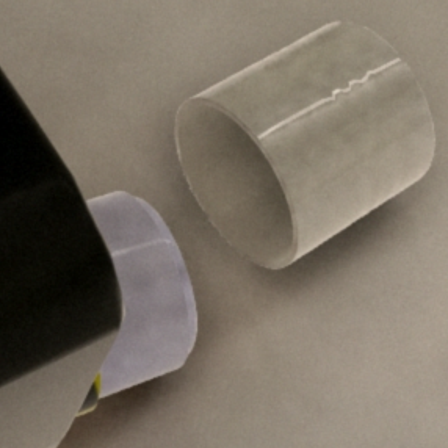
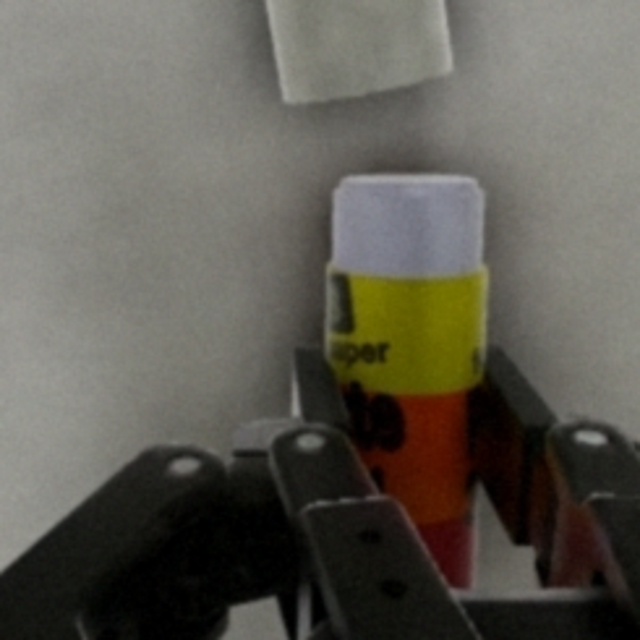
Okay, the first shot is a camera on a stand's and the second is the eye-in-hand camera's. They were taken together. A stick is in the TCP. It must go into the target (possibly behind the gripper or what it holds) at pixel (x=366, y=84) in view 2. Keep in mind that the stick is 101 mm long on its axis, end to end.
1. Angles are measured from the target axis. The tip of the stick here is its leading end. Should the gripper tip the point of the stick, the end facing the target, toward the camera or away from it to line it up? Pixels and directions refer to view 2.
Toward the camera
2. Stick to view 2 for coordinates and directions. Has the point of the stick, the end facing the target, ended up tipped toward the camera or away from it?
Away from it
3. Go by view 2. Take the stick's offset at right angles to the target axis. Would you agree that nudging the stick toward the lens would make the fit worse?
No
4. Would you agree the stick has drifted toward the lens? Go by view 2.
No
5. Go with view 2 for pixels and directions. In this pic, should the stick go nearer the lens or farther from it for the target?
Nearer
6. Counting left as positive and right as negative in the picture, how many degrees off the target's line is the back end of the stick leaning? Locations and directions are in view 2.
10°
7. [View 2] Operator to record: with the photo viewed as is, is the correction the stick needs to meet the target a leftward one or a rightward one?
Leftward
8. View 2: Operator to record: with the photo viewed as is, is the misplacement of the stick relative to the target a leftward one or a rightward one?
Rightward
